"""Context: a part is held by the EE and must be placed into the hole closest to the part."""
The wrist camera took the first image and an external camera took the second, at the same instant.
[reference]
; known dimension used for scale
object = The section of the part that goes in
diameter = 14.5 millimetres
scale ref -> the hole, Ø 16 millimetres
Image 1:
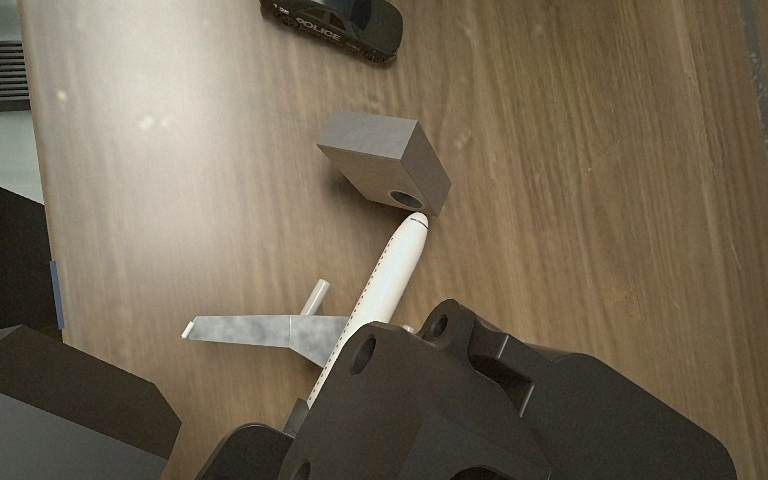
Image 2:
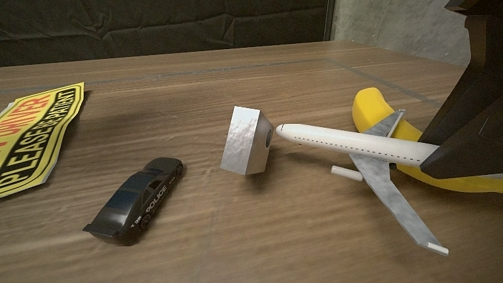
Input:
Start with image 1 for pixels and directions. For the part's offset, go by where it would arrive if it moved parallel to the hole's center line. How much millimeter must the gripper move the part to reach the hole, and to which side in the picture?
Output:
9 mm to the left
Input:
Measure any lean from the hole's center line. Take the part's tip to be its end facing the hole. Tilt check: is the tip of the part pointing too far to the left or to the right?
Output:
right
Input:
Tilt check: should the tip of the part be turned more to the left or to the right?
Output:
left
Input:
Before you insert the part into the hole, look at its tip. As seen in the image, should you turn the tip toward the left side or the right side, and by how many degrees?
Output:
The left side, 3 degrees
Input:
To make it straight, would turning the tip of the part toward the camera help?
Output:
Yes
